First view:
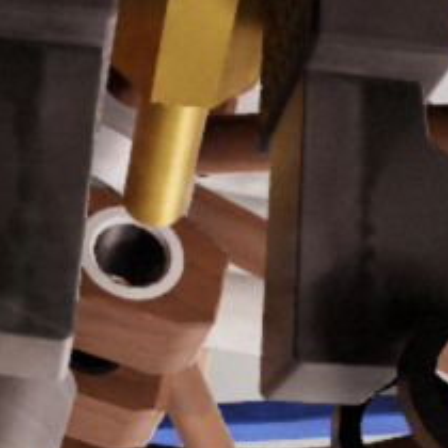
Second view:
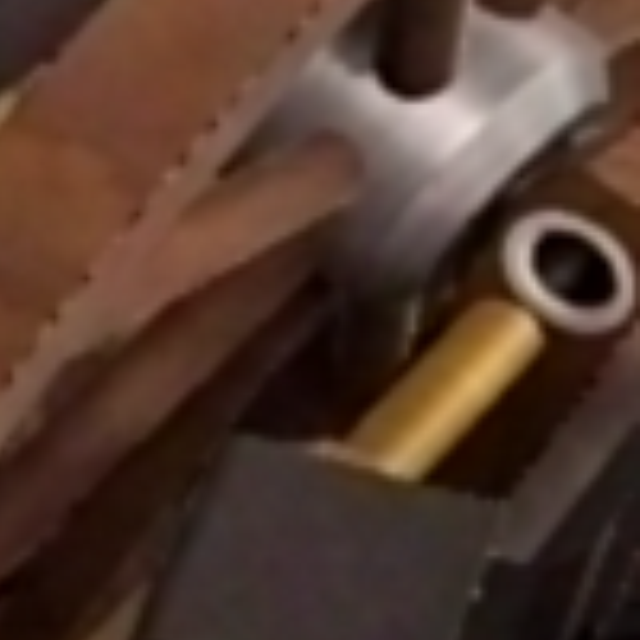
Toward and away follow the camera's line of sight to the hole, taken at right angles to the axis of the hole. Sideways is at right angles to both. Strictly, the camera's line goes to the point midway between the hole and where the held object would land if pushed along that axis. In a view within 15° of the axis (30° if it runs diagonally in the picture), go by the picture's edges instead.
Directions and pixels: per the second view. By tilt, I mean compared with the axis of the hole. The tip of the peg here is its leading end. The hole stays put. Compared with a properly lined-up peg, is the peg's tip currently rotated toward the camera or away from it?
The tip is rotated 5° toward the camera.
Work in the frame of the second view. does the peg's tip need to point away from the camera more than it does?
yes
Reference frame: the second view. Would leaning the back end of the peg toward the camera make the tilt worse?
No
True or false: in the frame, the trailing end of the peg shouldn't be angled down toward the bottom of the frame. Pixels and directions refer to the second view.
True
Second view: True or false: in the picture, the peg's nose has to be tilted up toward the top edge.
False
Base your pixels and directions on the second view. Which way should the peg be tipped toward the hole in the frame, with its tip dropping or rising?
dropping
